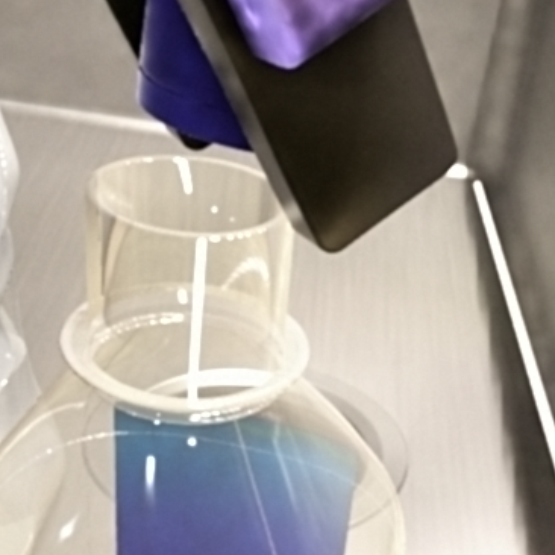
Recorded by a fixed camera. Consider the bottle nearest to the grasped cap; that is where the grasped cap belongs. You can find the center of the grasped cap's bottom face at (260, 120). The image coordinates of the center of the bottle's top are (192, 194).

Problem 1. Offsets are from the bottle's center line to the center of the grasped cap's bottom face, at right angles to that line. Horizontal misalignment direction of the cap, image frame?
right
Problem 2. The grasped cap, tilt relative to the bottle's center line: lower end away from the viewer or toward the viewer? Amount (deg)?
Toward, 4 degrees
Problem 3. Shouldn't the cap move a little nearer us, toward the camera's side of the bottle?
Yes
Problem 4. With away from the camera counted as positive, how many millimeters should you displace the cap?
-6.8 mm
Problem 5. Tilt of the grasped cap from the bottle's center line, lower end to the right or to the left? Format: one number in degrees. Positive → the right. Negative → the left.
-4
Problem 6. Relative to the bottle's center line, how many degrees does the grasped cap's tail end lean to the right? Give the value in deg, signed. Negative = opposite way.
4
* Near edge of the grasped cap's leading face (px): (262, 155)
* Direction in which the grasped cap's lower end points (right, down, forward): [-0.23, 0.84, 0.49]
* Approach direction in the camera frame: [-0.17, 0.80, 0.57]
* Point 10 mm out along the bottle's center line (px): (195, 115)
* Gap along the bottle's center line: 7.9 mm
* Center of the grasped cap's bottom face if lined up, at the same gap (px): (194, 132)
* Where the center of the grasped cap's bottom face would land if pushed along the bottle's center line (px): (256, 180)
